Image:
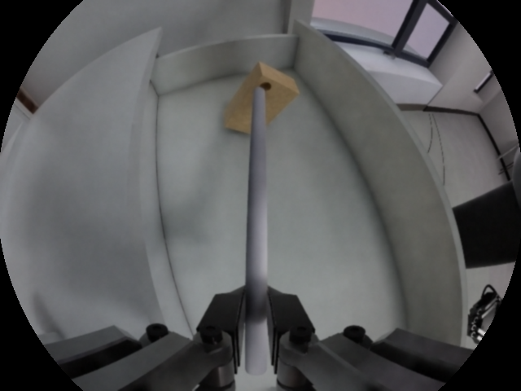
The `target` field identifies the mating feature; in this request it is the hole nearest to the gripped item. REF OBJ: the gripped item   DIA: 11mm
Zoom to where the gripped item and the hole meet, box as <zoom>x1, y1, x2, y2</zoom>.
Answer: <zoom>210, 30, 310, 130</zoom>
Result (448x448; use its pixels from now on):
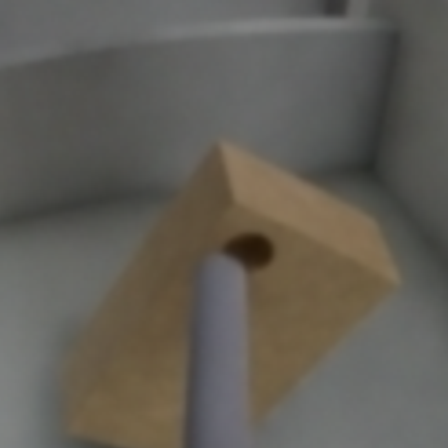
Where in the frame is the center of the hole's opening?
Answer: [248, 253]
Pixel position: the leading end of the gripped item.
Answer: [219, 270]
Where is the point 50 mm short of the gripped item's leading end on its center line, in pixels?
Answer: [216, 413]
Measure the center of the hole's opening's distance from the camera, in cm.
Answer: 20.0 cm
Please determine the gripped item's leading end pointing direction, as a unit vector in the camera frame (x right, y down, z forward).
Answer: [0.00, -0.90, 0.44]
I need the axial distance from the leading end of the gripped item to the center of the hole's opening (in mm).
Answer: 11.2 mm
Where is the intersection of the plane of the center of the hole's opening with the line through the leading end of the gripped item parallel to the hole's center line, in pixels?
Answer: [213, 242]
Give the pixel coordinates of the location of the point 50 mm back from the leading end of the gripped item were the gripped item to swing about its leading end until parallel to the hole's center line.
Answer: [251, 437]
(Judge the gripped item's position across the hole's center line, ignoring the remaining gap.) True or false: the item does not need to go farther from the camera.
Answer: False
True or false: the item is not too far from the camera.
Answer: True
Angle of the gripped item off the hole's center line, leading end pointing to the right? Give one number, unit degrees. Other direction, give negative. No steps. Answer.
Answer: 6
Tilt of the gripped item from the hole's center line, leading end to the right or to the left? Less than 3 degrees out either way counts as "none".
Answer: right
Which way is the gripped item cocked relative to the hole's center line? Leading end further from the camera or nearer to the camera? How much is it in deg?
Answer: further, 9 degrees
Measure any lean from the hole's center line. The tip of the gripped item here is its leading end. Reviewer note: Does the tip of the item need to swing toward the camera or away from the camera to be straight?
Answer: The tip needs to swing 9° toward the camera.
